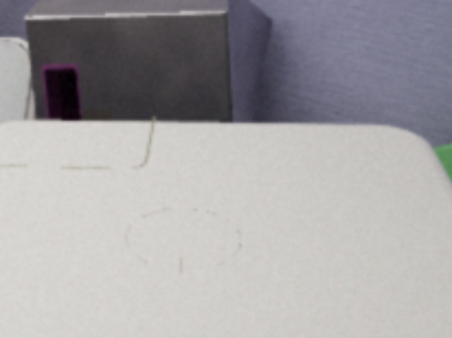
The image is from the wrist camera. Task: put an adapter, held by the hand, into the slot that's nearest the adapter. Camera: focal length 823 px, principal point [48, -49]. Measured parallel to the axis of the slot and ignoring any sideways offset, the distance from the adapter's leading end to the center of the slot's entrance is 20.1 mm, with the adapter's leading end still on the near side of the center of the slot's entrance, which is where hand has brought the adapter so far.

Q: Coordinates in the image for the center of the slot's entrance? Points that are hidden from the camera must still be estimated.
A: [63, 100]
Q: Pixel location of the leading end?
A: [100, 142]
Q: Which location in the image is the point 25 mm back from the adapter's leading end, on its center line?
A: [80, 207]
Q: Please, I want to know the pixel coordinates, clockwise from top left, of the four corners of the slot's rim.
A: [44, 69], [75, 68], [81, 132], [50, 132]
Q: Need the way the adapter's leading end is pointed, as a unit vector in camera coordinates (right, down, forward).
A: [0.20, -0.21, 0.96]
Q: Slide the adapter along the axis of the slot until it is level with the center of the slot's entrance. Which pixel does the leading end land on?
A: [114, 102]
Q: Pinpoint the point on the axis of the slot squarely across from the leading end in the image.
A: [43, 140]
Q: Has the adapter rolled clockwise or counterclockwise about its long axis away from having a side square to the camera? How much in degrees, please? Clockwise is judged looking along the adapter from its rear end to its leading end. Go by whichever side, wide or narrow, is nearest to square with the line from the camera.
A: counterclockwise, 19°
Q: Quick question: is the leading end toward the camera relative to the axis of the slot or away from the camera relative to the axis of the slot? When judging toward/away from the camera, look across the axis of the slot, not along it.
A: toward
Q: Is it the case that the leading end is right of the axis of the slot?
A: yes
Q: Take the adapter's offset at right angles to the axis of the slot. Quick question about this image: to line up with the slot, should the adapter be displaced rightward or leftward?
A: It should be displaced leftward.
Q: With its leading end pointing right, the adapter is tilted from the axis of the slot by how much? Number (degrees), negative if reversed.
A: 0
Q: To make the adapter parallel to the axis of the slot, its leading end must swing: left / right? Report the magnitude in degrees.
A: 0°
